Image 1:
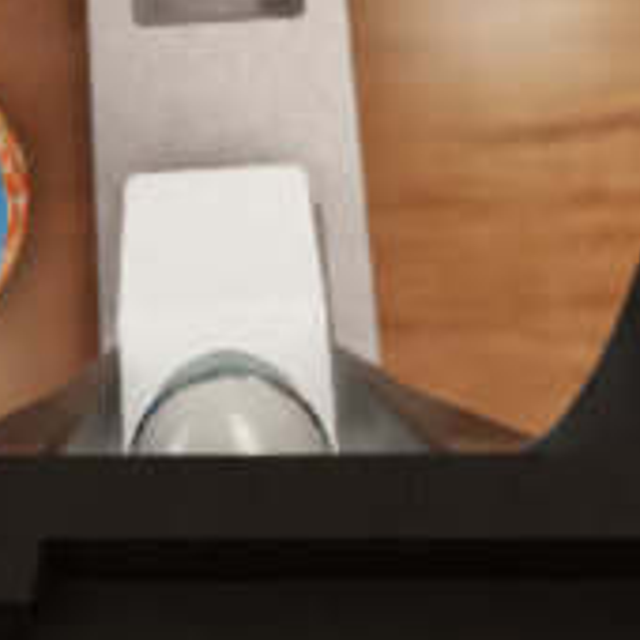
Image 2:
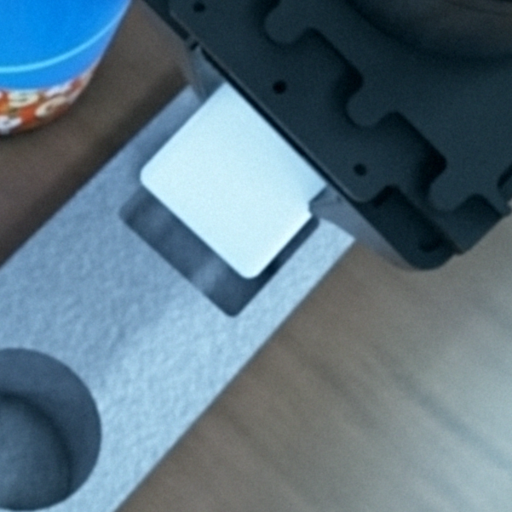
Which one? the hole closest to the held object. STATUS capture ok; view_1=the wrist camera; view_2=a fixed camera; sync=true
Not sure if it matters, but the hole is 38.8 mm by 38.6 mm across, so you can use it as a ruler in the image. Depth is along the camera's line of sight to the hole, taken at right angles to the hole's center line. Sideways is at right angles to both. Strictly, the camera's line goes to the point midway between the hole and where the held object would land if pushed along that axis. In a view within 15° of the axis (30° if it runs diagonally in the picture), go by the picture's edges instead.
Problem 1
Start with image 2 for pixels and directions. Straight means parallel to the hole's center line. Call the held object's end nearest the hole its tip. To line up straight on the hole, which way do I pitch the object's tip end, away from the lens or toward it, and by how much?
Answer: Toward the lens, 5°
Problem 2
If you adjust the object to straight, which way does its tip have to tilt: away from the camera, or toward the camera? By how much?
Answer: Toward the camera, 5 degrees
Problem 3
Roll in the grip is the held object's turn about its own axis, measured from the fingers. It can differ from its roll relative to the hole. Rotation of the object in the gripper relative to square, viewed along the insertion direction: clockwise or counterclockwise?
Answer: Counterclockwise
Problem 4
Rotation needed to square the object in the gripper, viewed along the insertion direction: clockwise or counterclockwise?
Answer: Clockwise
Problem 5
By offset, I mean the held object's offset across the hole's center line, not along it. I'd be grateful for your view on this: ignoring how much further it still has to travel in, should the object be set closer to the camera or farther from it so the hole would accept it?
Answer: closer
